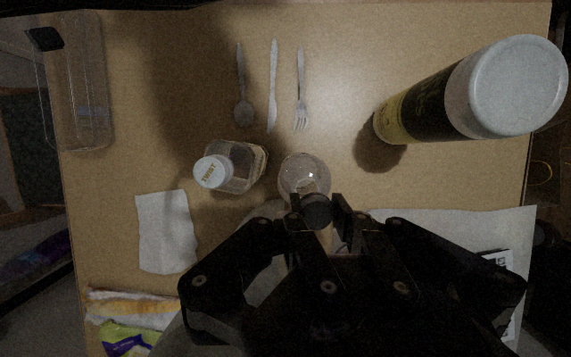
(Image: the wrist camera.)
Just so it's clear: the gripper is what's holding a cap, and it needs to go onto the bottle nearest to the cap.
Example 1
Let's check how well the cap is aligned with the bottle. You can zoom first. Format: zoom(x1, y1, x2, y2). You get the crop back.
zoom(260, 160, 360, 260)
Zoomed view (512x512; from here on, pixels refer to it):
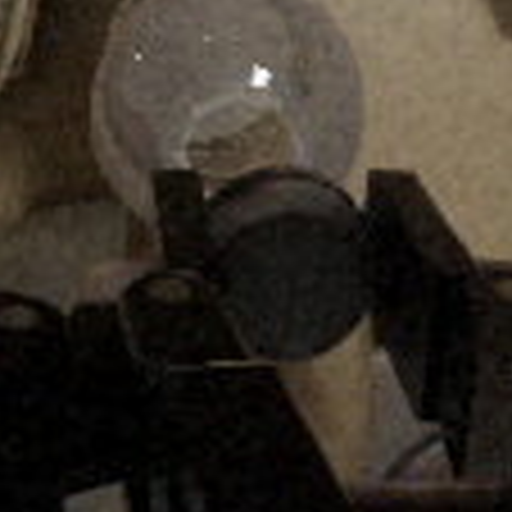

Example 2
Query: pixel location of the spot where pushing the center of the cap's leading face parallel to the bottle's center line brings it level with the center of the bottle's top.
x=254, y=197

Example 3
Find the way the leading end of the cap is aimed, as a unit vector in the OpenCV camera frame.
[-0.04, -0.31, 0.95]

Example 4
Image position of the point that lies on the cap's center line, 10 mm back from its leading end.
x=288, y=284

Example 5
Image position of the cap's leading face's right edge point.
x=371, y=252

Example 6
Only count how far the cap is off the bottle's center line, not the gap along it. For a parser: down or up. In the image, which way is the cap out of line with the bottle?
down

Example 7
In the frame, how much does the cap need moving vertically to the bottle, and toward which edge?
8.5 mm, toward the top edge

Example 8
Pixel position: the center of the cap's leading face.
x=277, y=254

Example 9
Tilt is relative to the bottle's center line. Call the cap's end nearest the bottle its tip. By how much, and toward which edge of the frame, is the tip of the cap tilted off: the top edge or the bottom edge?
10° toward the top edge

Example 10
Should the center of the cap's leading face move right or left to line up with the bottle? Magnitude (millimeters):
Left, 2.8 mm

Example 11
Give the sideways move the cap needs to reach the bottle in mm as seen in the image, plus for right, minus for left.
-2.8 mm

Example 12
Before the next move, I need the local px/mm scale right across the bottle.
5.2

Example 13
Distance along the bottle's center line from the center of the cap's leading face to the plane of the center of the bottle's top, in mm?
Can't tell exactly from nearly end-on: roughly 32 to 54 mm. A side view would help.

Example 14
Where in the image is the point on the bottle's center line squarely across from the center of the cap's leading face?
x=261, y=201

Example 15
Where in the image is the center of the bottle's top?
x=240, y=154
